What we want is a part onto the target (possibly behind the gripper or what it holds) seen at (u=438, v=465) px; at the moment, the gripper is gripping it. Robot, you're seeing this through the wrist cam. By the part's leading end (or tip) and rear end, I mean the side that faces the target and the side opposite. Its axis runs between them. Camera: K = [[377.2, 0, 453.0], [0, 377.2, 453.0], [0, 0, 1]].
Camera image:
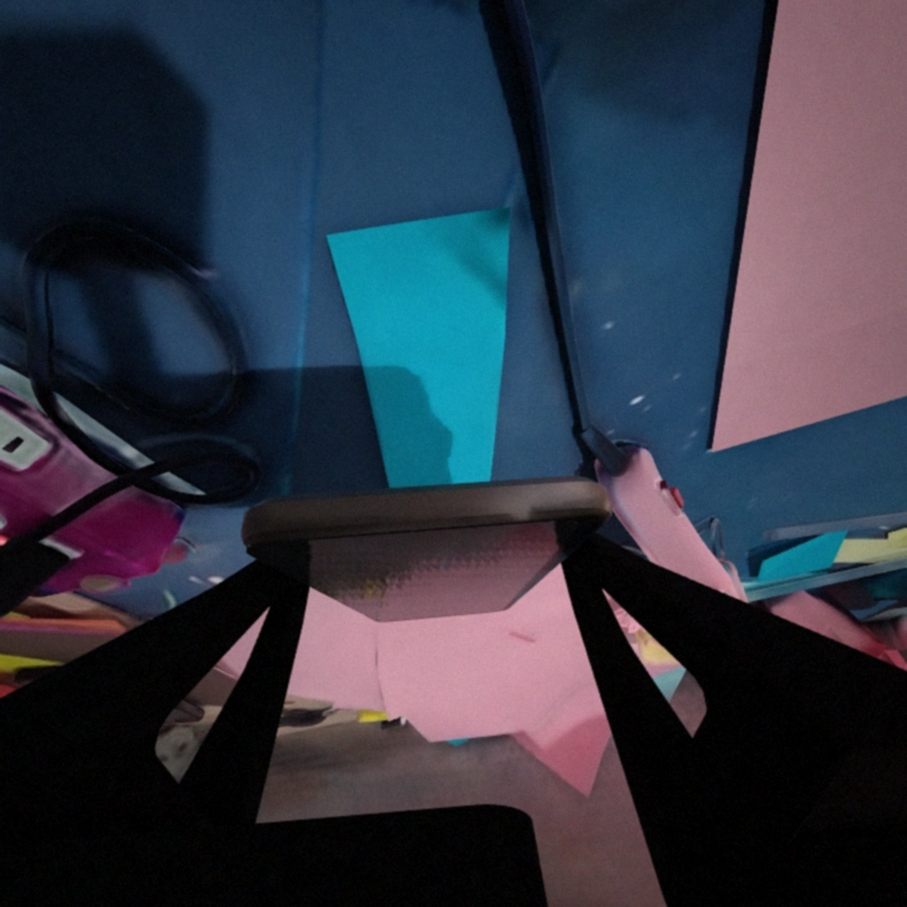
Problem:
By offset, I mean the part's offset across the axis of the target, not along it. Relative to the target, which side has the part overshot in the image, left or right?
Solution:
Left

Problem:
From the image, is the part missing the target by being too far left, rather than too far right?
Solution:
Yes

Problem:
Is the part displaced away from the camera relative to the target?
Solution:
Yes

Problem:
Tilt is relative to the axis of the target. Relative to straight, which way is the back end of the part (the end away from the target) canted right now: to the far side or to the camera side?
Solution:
Far side

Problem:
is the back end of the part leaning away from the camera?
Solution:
yes

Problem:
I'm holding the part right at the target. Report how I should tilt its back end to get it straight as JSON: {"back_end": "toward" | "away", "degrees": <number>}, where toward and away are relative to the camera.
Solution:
{"back_end": "toward", "degrees": 16.8}
